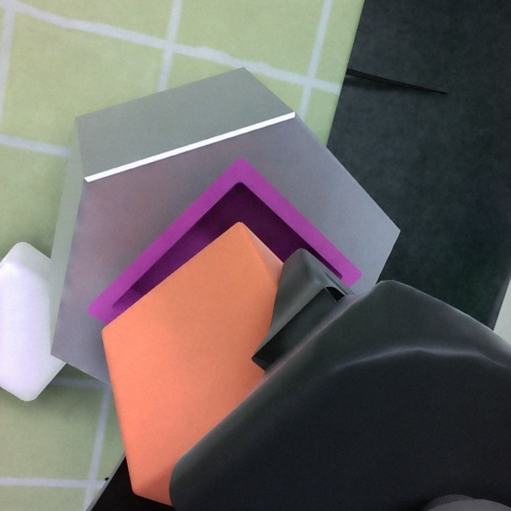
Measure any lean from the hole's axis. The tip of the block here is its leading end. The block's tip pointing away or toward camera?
toward
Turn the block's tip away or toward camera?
away
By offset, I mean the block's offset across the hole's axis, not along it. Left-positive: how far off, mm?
4.7 mm
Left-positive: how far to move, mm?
-4.7 mm
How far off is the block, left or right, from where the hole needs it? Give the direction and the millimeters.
4.7 mm left
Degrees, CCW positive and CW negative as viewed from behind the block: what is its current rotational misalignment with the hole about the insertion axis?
-4.4°
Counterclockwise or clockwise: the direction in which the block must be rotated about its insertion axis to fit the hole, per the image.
counterclockwise
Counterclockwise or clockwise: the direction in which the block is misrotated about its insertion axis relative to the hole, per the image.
clockwise
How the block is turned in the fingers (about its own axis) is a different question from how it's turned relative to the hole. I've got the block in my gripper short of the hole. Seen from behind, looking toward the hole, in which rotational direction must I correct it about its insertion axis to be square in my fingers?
Counter-clockwise
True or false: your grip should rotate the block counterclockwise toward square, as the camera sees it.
True
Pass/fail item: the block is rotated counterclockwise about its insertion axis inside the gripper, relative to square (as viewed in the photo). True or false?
False
